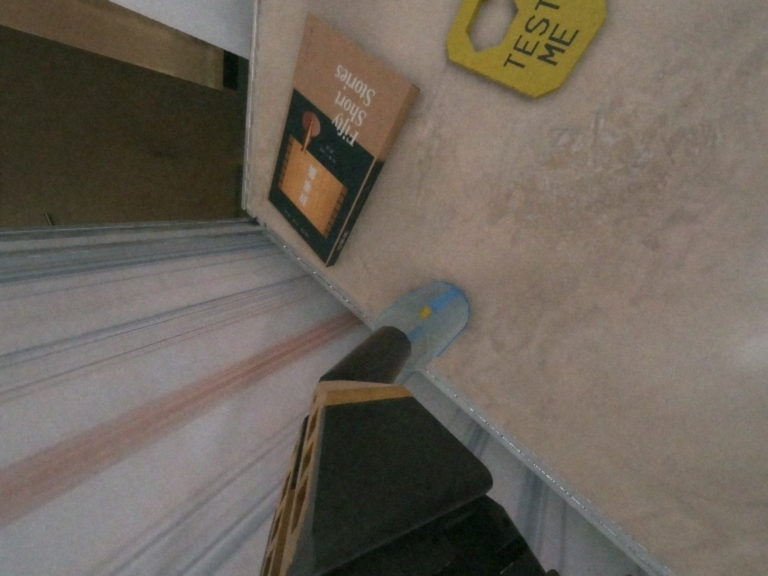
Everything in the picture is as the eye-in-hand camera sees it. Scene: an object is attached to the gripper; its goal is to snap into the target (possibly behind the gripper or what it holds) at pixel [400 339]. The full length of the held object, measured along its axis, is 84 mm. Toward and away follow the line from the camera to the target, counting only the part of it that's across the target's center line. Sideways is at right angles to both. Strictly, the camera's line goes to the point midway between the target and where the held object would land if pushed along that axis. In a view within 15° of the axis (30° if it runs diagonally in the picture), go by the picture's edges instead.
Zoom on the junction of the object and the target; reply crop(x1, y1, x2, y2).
crop(320, 240, 480, 400)
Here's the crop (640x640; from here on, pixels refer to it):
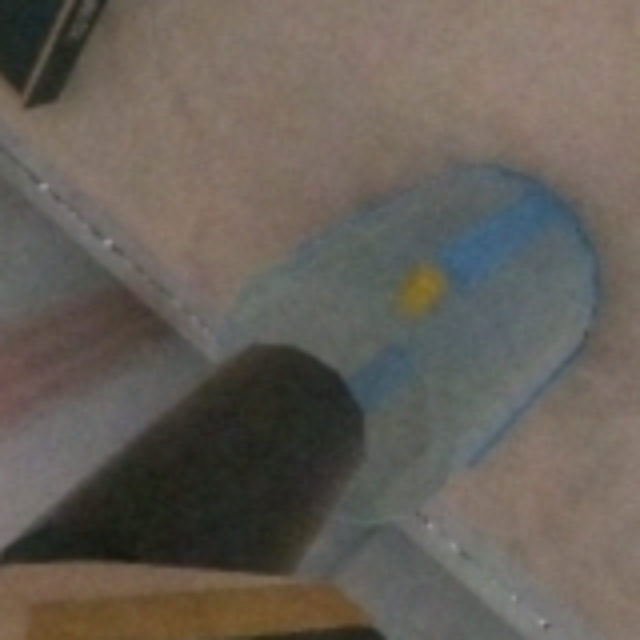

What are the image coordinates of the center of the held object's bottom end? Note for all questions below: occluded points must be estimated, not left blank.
(282, 426)

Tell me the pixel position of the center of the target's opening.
(321, 399)

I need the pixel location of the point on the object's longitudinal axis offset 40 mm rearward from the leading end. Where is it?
(188, 535)

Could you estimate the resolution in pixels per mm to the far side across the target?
4.0

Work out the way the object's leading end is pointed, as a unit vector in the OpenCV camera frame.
[0.37, -0.20, 0.91]

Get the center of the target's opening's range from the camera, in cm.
19.3 cm

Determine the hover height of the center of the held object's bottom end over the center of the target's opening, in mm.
5.4 mm

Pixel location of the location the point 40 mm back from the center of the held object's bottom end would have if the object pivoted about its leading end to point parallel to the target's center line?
(134, 537)

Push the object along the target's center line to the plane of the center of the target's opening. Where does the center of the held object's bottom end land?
(298, 414)

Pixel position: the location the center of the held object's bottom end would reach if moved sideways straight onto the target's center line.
(305, 412)

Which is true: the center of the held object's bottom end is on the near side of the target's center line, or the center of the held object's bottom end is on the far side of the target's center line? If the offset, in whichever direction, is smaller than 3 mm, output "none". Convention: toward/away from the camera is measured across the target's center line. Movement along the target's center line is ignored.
Far side

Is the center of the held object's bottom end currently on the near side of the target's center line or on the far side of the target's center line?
Far side

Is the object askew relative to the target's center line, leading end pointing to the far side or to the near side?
Far side

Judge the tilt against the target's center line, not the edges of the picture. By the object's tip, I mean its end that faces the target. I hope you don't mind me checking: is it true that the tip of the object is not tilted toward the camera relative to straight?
Yes
